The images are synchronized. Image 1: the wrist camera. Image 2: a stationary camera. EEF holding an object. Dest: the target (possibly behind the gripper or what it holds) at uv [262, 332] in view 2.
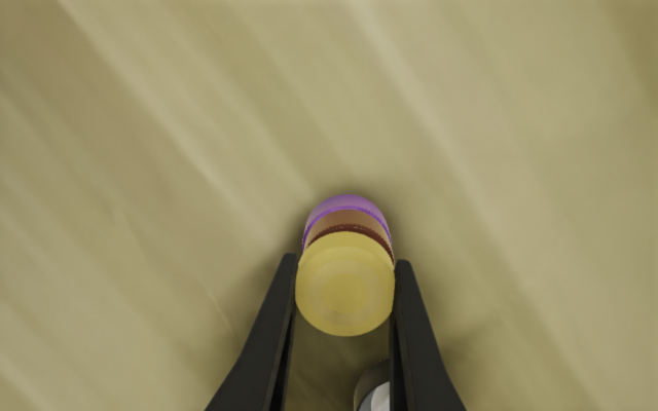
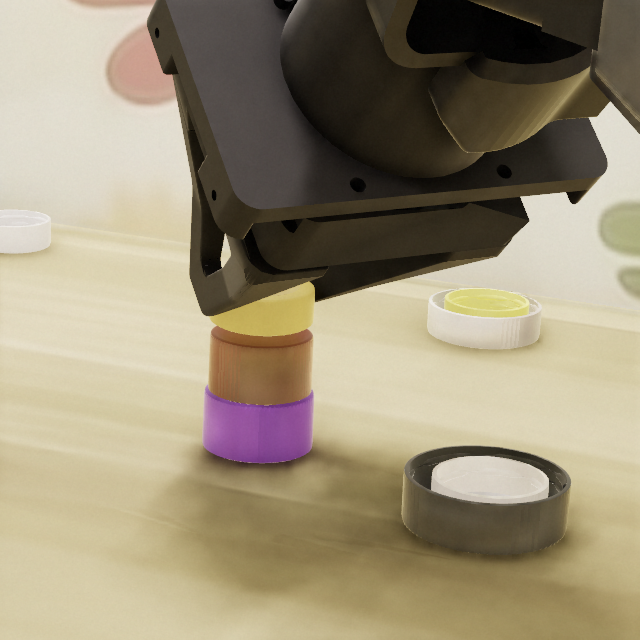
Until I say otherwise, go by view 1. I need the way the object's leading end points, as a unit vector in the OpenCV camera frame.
[0.05, -0.32, 0.95]
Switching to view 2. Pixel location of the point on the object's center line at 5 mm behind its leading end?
(262, 301)
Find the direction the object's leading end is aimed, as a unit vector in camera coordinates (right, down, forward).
[-0.06, 0.94, 0.34]
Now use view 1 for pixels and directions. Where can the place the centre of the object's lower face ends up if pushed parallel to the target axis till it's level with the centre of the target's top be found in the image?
(345, 270)
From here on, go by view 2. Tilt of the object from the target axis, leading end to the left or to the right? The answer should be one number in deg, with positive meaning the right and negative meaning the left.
-1
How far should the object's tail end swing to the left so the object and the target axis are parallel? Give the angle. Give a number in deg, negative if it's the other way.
1
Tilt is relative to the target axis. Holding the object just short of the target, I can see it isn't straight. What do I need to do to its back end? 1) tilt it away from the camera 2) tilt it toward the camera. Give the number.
1
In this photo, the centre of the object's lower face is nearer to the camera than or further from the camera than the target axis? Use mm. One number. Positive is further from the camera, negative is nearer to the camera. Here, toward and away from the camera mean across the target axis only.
-0.9
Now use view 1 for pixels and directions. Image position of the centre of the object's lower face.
(345, 276)
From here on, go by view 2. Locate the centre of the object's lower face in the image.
(261, 318)
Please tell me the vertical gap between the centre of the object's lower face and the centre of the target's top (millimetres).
4.3 mm
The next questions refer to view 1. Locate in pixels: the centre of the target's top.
(347, 268)
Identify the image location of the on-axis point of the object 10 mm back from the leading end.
(345, 293)
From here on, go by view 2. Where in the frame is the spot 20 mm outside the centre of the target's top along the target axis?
(264, 263)
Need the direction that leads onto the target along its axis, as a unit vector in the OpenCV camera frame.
[-0.05, 0.96, 0.28]
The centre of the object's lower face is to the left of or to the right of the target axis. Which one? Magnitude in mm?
Left, 0.4 mm
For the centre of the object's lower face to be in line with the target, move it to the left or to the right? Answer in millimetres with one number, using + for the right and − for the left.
0.4
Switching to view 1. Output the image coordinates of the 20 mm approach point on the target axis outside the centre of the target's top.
(349, 298)
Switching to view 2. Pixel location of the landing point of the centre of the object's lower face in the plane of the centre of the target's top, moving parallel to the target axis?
(260, 332)
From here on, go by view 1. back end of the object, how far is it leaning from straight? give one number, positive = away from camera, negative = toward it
+3°
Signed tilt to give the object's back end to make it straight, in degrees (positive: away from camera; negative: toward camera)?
-3°
